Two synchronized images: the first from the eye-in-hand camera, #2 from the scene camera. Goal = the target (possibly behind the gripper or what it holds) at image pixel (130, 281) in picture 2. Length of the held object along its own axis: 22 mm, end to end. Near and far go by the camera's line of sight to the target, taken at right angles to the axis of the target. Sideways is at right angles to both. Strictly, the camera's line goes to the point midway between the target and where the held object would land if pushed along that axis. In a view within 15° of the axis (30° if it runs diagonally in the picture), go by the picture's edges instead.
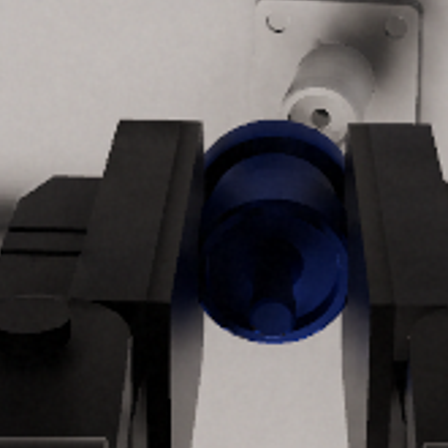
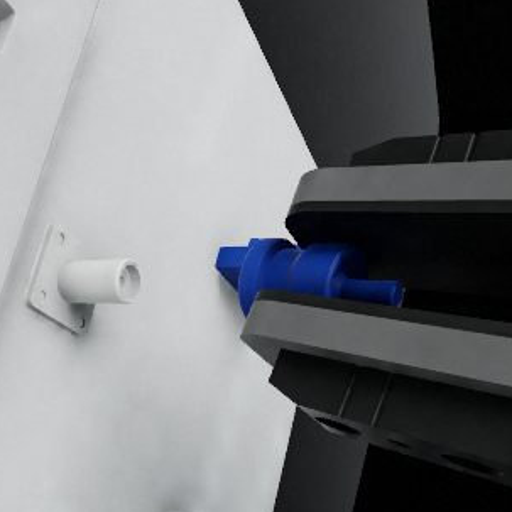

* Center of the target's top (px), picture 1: (317, 125)
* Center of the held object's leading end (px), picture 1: (274, 192)
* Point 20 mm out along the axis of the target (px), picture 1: (290, 193)
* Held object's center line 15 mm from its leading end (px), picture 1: (273, 277)
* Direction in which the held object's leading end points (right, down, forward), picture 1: [-0.02, -0.42, 0.91]
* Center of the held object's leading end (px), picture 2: (262, 282)
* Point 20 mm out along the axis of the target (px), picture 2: (227, 281)
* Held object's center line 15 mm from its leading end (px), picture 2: (351, 290)
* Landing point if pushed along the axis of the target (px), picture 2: (137, 283)
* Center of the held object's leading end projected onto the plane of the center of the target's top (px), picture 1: (311, 105)
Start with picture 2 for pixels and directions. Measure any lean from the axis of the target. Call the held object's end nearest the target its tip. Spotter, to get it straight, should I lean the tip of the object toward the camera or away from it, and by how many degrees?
Toward the camera, 9°
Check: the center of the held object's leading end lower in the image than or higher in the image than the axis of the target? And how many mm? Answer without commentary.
Lower, 0.2 mm
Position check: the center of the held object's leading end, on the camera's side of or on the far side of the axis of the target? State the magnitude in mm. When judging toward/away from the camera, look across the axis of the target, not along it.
Far side, 2.1 mm
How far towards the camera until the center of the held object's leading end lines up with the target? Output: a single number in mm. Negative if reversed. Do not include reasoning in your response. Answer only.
+2.1
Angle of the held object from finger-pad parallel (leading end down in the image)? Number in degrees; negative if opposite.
0
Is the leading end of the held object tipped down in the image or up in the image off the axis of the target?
Up
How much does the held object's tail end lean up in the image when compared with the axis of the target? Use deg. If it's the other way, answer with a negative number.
-4
